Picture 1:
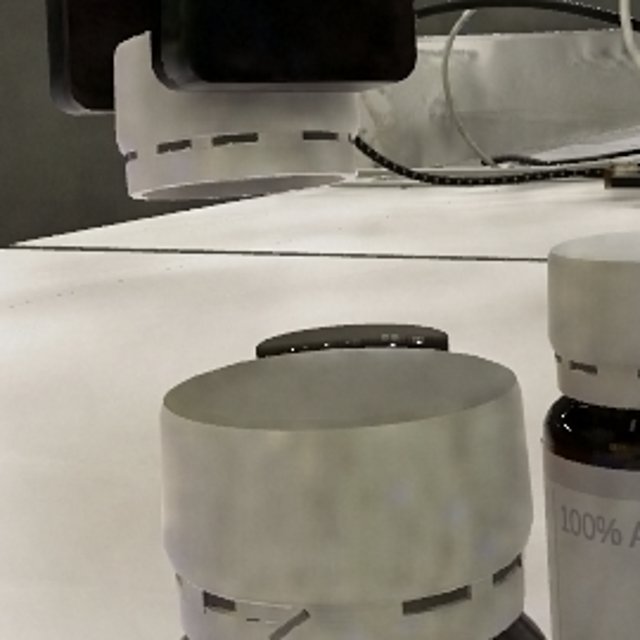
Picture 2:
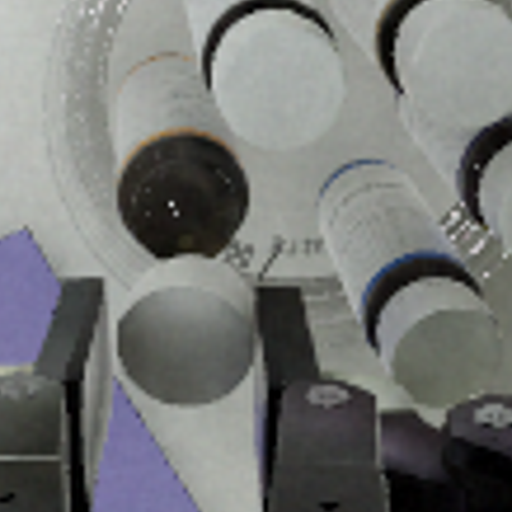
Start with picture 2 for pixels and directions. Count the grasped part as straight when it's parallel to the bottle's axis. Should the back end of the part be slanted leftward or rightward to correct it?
It should be slanted rightward.

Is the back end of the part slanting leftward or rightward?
It slants leftward.

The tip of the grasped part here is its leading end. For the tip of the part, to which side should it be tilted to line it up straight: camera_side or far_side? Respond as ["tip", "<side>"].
["tip", "camera_side"]

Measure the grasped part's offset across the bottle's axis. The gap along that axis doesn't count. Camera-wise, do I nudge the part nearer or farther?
nearer
